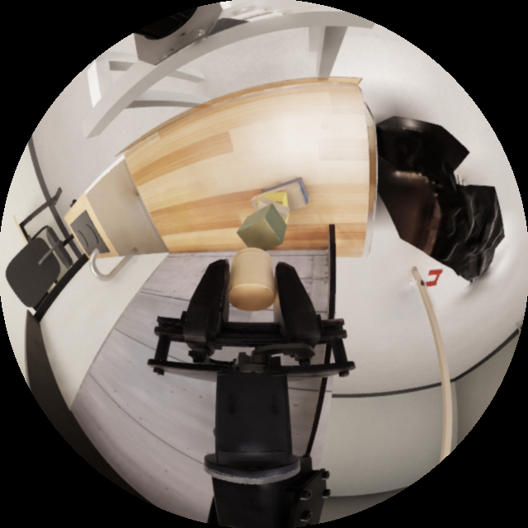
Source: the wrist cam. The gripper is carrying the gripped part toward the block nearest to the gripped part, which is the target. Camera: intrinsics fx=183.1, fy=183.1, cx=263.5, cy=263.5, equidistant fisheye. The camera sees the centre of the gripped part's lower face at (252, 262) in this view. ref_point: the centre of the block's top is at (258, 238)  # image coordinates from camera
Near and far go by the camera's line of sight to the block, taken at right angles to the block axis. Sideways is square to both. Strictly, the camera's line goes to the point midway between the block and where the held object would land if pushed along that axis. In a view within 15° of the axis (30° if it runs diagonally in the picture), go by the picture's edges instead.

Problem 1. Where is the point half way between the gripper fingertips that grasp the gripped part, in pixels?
(252, 272)
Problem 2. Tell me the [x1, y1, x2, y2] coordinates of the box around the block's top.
[235, 217, 283, 256]
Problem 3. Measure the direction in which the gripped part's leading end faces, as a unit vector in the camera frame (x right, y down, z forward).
[-0.03, -0.70, 0.71]
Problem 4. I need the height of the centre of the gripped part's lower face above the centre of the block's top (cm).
3.08 cm
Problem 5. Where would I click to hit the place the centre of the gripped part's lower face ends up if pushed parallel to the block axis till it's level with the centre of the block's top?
(262, 238)
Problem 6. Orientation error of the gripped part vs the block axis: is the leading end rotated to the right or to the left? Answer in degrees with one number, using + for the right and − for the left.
-15
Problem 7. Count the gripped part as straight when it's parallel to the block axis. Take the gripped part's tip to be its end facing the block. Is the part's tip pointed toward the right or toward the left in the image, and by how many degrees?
Toward the left, 15°
